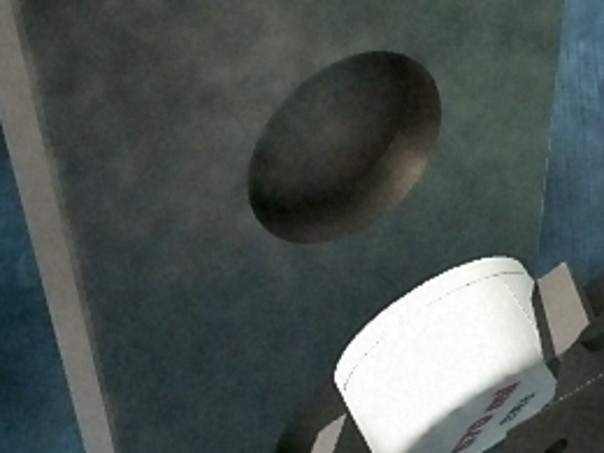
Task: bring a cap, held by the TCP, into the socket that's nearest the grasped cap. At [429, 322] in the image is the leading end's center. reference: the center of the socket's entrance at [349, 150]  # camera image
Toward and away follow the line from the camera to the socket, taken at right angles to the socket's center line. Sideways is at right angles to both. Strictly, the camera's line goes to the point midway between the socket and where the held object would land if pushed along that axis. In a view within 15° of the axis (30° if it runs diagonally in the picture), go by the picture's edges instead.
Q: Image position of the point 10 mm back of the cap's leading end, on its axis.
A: [464, 379]
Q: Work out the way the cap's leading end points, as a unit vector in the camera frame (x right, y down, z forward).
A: [-0.51, -0.69, 0.51]
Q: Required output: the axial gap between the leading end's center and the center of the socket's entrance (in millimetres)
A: 29
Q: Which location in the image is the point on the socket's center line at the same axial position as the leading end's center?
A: [451, 254]
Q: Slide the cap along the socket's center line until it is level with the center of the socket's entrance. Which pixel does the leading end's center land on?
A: [333, 214]
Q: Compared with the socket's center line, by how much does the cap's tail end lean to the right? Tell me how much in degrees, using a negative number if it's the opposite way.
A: -10
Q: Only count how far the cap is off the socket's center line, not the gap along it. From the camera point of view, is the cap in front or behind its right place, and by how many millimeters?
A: Behind, 9 mm
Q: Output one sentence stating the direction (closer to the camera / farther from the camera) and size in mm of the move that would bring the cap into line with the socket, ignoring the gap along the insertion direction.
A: Move it 9 mm closer to the camera.
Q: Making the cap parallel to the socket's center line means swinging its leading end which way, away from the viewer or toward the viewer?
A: away
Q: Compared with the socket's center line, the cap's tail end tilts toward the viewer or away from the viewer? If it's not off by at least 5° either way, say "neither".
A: away
